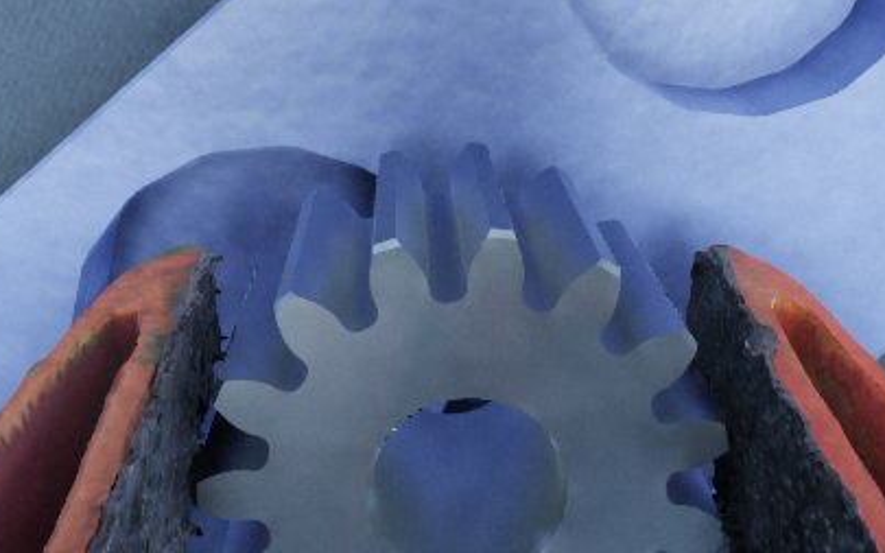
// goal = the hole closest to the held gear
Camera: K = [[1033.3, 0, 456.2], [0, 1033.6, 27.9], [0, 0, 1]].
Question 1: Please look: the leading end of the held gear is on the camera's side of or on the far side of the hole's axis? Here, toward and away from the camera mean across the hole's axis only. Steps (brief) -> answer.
Leading end at (451, 342), hole at (270, 335)
Gap along the axis ≈ 11.9 mm
Pushed straight in, it lands at (445, 295)
Its miss has a component of 51.5 px towards the camera
Scale that way ≈ 8.42 px/mm
Offset = 51.5 / 8.42 = 6.1 mm
So: Camera's side
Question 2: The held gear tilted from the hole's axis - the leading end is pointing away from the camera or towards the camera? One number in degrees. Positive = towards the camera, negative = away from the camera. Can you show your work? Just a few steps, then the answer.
Leading end at (451, 342)
20 mm back along its center line: (463, 453)
If it were straight, that would be at (463, 451)
The difference has a component of 1.9 px away from the camera
At about 11.29 px/mm, that's 1.9 / 11.29 = 0.2 mm
Its tail end leans asin(0.2 / 20) = 1° that way, so its leading end points towards the camera
So: +1
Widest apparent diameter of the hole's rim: 391 px
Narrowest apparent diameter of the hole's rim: 366 px
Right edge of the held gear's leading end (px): (655, 356)
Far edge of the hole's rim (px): (256, 514)
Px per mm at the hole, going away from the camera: 8.4
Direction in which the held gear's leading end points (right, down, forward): [-0.05, -0.16, 0.99]
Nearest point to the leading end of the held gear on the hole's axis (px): (255, 387)
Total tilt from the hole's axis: 0°
